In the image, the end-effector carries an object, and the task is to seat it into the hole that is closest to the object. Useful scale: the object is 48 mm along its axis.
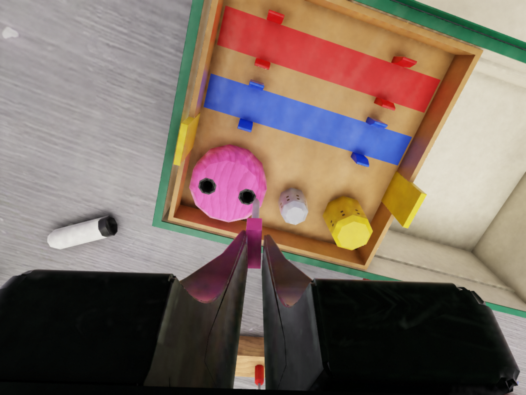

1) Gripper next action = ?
Tilt the object's tail end 4° closer to the camera, pivoting on its leading end. Shift the object 5.5 mm left. Then slide it straight in.
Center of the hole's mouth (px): (247, 196)
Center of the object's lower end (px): (256, 199)
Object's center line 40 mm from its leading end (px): (254, 239)
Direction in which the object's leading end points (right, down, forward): [0.01, -0.47, 0.88]
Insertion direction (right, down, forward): [-0.01, -0.42, 0.91]
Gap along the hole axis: 1.9 mm
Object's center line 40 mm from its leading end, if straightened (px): (255, 235)
